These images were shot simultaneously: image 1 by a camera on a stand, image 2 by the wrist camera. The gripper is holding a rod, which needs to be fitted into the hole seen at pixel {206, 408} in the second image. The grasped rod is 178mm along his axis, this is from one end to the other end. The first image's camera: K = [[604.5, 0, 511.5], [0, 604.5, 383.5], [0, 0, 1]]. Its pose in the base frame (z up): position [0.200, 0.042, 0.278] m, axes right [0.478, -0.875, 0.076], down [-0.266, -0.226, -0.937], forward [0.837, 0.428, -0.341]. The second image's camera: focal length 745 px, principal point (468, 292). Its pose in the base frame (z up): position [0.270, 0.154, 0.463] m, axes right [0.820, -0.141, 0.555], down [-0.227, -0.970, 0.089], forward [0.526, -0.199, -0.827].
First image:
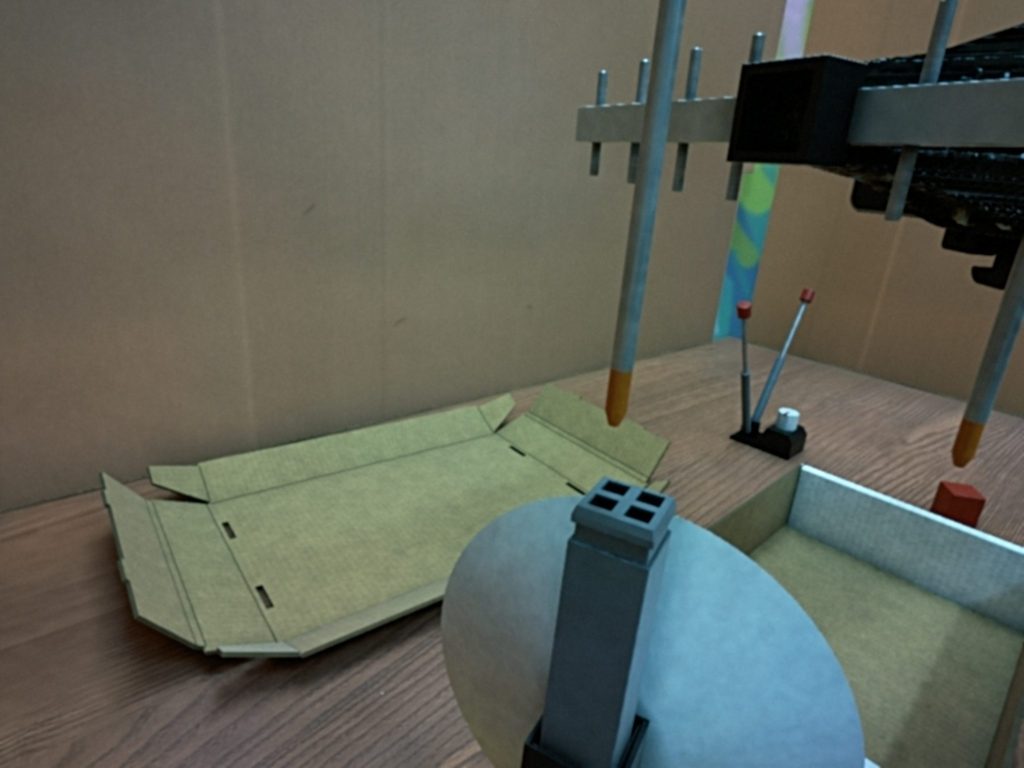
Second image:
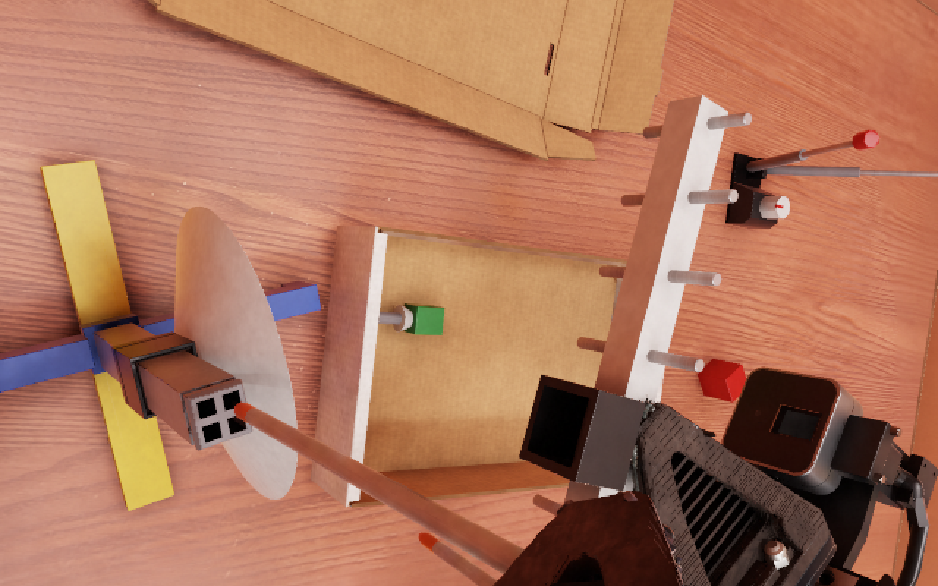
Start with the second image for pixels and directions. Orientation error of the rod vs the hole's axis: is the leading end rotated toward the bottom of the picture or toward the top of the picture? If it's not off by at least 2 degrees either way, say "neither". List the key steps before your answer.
Leading end at (238, 407)
50 mm back along its center line: (299, 442)
If it were straight, that would be at (293, 447)
The difference has a component of 4.3 px toward the top of the picture
At about 3.56 px/mm, that's 4.3 / 3.56 = 1.2 mm
Its rear end leans asin(1.2 / 50) = 1° that way, so its leading end points toward the bottom of the picture
Answer: neither

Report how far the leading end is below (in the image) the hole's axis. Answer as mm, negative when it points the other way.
-3.1

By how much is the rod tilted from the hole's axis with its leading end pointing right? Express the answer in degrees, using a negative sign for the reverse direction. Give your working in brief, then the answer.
Leading end at (238, 407)
50 mm back along its center line: (299, 442)
If it were straight, that would be at (293, 447)
The difference has a component of 6.7 px right
At about 3.57 px/mm, that's 6.7 / 3.57 = 1.9 mm
Its rear end leans asin(1.9 / 50) = 2° that way, so its leading end points left
Answer: -2

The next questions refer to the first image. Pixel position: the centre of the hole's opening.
(603, 502)

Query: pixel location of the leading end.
(613, 425)

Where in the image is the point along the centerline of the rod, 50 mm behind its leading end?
(644, 205)

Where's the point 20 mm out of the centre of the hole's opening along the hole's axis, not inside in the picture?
(614, 424)

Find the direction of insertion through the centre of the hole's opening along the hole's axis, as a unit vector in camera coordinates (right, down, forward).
[-0.08, 0.94, 0.34]

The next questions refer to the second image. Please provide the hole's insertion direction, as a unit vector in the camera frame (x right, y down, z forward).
[-0.56, -0.09, 0.83]

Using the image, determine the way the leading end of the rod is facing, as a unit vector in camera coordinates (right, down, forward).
[-0.59, -0.06, 0.81]

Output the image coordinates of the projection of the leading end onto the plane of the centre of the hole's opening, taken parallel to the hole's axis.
(223, 397)

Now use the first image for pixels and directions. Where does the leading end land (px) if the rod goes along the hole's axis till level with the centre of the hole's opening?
(604, 489)
